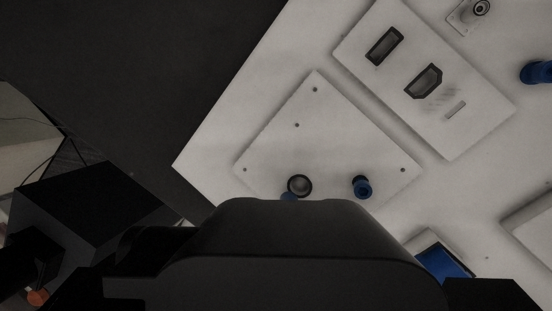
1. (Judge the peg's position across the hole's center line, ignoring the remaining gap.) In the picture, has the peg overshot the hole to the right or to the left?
It has overshot to the left.
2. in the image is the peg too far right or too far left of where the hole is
too far left
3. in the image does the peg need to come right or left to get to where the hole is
right
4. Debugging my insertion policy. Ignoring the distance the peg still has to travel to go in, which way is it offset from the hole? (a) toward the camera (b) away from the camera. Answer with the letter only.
b
